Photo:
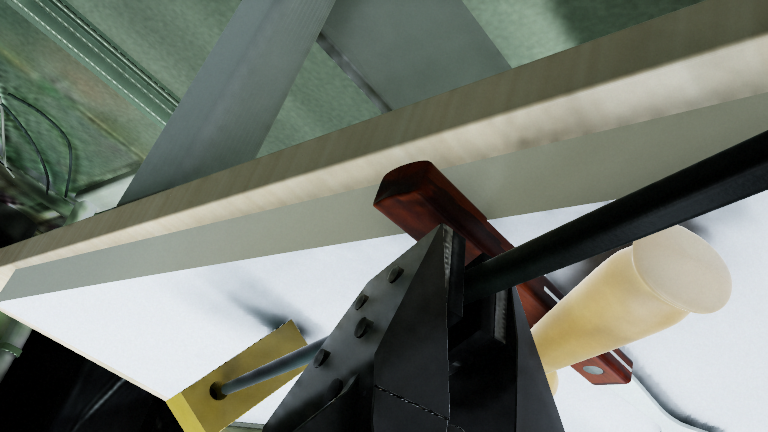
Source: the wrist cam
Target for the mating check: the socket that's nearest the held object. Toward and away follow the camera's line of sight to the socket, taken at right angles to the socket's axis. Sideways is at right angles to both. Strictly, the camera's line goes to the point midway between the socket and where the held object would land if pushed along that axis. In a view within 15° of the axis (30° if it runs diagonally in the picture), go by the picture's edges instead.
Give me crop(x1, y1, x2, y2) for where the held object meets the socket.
crop(170, 332, 270, 432)
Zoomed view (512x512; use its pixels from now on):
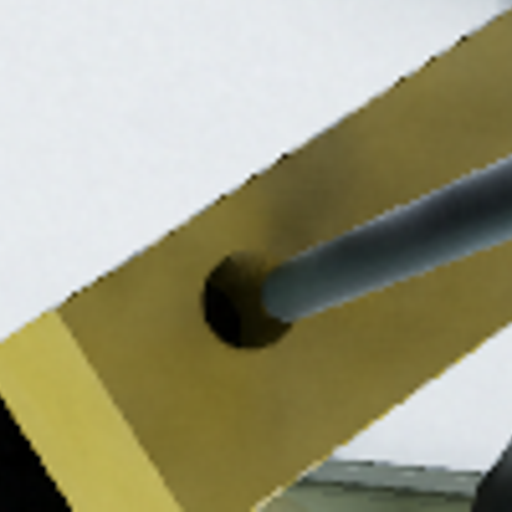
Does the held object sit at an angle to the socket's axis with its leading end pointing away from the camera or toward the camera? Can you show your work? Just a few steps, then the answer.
If it were straight, the held object would be seen about 18° from end-on
It's seen about 22° from end-on
Its back end leans 22 - 18 = 4° away from the camera, so its leading end points toward the camera
Answer: Toward
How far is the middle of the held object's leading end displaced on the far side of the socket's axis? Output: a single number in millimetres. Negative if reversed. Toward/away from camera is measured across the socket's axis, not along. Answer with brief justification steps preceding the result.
Leading end at (283, 293), socket at (251, 299)
Gap along the axis ≈ 0.1 mm
Pushed straight in, it lands at (283, 294)
Its miss has a component of 31.3 px away from the camera
Scale that way ≈ 15.04 px/mm
Offset = 31.3 / 15.04 = 2.1 mm
Answer: +2.1
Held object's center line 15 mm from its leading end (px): (367, 258)
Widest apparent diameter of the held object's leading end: 59 px
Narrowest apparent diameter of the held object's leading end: 56 px
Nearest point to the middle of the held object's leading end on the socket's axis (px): (251, 299)
